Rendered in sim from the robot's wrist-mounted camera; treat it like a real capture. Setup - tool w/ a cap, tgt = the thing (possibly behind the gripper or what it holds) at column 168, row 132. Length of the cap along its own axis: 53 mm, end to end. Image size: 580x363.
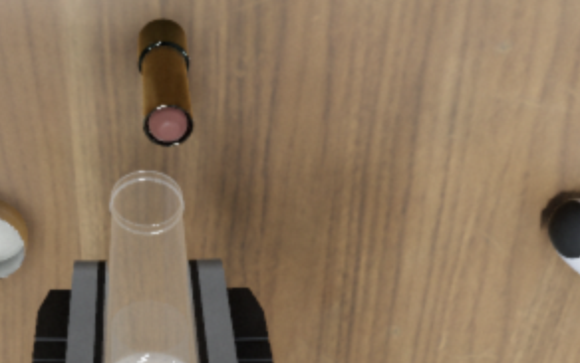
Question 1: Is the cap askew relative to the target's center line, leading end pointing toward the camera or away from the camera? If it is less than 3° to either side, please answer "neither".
neither

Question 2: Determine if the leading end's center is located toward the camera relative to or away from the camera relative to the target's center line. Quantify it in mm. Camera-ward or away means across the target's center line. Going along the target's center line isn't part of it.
Toward, 2 mm

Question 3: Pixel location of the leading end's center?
x=146, y=198

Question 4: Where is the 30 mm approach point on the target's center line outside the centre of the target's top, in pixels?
x=173, y=198

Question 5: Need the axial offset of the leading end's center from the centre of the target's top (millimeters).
32 mm

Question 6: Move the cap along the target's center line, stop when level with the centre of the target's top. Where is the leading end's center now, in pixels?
x=145, y=128
